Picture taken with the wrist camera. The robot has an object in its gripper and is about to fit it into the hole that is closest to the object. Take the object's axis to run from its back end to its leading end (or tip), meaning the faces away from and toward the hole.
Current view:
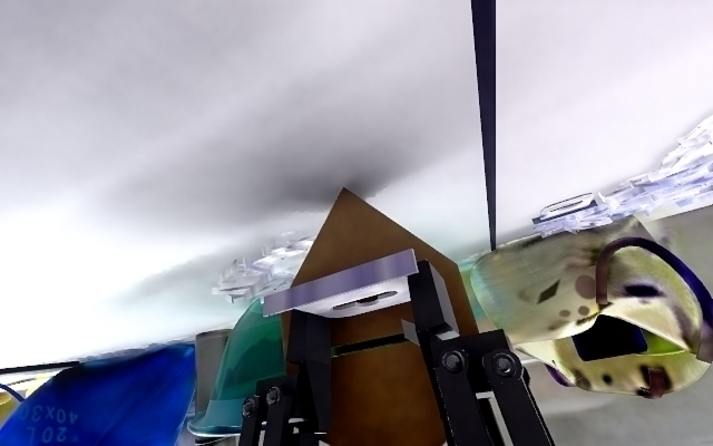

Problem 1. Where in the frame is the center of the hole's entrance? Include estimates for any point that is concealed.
(374, 343)

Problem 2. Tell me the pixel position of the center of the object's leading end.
(379, 306)

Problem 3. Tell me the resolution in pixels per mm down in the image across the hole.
2.6

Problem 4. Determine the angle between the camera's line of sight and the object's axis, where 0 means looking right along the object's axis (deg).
27.6°

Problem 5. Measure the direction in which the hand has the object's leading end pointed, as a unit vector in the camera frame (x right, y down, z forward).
[0.49, 0.40, 0.77]

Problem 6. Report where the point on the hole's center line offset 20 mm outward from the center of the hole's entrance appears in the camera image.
(364, 347)

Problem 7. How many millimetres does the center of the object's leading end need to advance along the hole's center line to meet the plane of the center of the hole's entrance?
Unclear when looking along the axis: probably 15 to 29 mm. A look from the side would help.

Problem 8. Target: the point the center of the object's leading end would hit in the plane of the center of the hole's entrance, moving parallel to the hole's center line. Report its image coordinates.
(387, 309)

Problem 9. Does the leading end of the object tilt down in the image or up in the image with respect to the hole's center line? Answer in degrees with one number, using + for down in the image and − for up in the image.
7.8

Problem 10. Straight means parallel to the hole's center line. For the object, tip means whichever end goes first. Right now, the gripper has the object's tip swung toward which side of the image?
Right

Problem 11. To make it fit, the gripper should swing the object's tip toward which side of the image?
Left

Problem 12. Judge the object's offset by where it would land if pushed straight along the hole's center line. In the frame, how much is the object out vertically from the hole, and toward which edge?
14.0 mm, toward the top edge

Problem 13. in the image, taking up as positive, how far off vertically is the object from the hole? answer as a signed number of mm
+14.0 mm
